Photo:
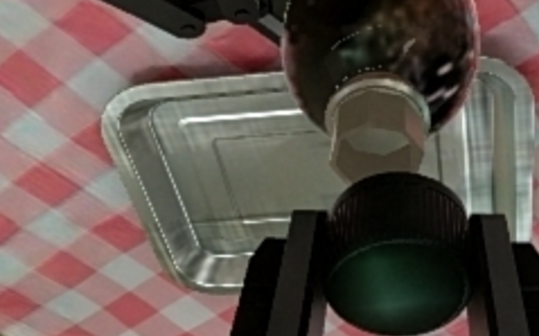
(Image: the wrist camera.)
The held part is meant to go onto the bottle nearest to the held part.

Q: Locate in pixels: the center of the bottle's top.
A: (376, 159)
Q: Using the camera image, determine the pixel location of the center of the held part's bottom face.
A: (398, 224)
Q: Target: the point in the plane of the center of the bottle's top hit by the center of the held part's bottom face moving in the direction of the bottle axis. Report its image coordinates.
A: (397, 141)
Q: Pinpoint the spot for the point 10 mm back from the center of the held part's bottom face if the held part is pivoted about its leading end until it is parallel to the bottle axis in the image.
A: (399, 263)
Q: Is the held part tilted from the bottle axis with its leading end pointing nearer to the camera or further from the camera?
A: Further
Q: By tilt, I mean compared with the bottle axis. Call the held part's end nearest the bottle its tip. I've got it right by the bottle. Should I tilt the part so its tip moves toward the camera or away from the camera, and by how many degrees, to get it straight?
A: Tip toward the camera, 3°
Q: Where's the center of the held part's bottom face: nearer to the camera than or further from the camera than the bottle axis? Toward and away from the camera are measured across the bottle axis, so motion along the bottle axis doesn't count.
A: Nearer
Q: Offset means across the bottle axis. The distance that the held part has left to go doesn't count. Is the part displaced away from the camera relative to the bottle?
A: No
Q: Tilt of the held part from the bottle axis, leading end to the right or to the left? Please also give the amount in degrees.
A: Right, 1 degree
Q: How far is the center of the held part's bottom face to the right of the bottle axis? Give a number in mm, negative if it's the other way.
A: +5.3
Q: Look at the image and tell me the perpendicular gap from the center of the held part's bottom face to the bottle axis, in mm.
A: 8.0 mm
